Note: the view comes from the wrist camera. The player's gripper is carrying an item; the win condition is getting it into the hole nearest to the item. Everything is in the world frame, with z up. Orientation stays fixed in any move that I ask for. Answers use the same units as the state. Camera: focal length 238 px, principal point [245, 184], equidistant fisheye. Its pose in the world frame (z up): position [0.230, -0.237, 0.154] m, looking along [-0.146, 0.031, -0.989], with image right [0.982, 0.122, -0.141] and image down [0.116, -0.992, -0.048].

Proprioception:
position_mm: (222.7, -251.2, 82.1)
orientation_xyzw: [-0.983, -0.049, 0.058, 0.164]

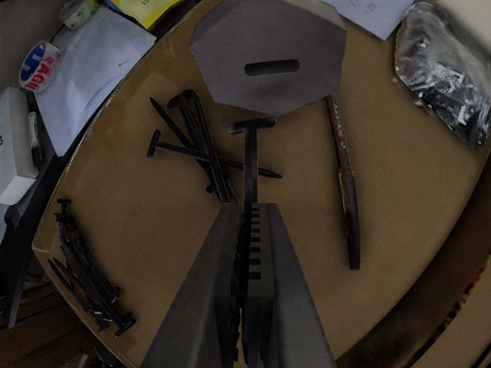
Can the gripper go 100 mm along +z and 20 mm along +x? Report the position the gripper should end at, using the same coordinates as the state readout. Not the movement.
(242.7, -251.2, 182.1)
